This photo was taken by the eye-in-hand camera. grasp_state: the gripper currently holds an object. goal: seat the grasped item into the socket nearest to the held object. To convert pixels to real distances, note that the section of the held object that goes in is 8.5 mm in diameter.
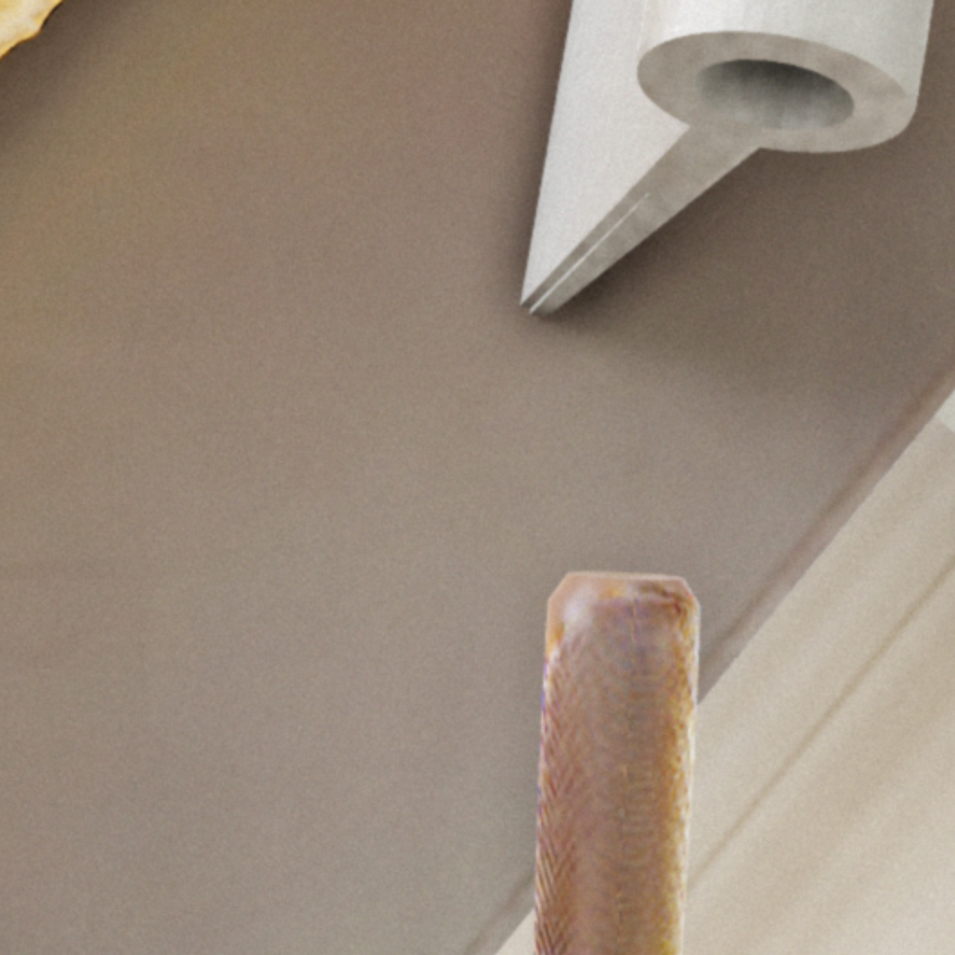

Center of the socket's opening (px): (773, 96)
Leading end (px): (625, 575)
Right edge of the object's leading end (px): (702, 579)
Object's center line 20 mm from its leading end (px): (609, 930)
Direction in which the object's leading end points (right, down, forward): [0.05, -0.99, -0.10]
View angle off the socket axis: 67.5°

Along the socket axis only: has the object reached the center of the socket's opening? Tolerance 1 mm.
No
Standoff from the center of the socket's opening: 28 mm
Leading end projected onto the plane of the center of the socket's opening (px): (709, 83)
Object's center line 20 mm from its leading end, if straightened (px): (564, 937)
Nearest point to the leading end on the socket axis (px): (691, 587)

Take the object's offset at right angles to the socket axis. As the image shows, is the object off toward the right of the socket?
No

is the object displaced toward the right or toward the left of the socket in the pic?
toward the left

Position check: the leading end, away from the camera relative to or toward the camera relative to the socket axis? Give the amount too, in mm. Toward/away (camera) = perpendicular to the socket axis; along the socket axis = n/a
0 mm

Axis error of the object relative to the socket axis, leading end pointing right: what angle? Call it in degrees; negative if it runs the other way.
-6.7

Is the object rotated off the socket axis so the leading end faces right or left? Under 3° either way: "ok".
Left

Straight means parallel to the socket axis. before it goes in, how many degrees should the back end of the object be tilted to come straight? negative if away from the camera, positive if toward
+8.2°

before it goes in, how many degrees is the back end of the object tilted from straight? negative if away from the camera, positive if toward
-8.2°
